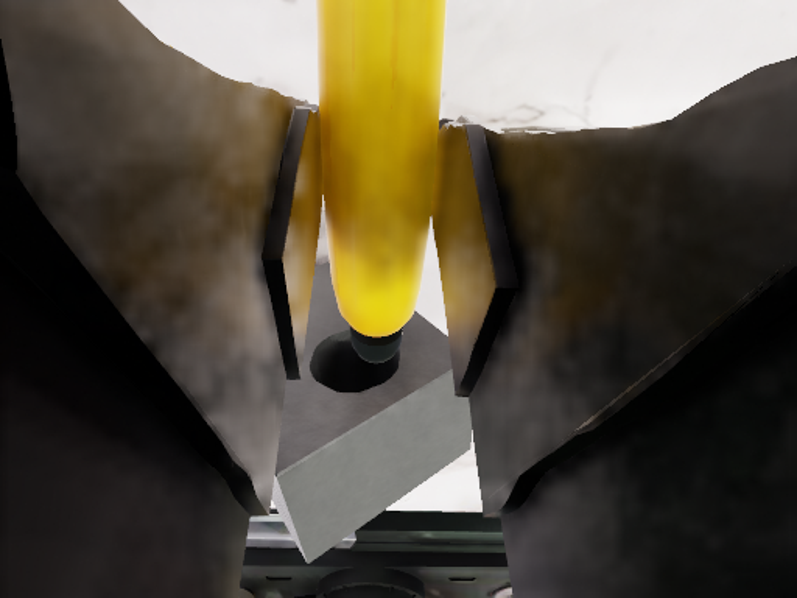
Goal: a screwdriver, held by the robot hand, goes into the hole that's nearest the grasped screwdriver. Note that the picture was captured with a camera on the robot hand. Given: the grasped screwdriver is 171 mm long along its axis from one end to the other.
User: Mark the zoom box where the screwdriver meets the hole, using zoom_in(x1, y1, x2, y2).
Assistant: zoom_in(80, 60, 550, 530)
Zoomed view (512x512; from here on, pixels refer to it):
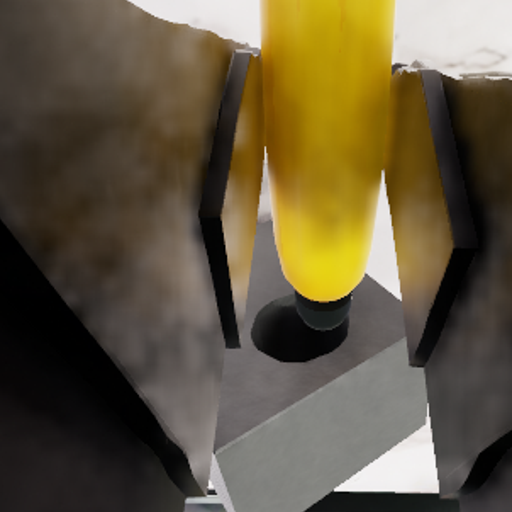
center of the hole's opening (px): (300, 324)
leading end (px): (323, 316)
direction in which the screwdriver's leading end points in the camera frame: [-0.04, 0.71, 0.71]
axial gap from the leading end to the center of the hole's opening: 0.0057 m
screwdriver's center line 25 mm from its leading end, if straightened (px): (312, 223)

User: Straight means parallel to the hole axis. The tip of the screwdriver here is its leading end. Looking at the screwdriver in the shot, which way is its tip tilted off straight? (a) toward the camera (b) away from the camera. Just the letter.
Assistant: b

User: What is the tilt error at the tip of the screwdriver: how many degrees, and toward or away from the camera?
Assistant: 8° away from the camera

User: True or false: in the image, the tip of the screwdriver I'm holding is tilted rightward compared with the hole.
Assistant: False

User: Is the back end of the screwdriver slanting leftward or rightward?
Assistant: It slants rightward.

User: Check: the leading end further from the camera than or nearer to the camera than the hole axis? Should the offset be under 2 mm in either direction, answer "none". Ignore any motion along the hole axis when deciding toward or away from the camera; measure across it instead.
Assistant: nearer

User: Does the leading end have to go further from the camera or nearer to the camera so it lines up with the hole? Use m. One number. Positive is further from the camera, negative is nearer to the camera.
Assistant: 0.0043
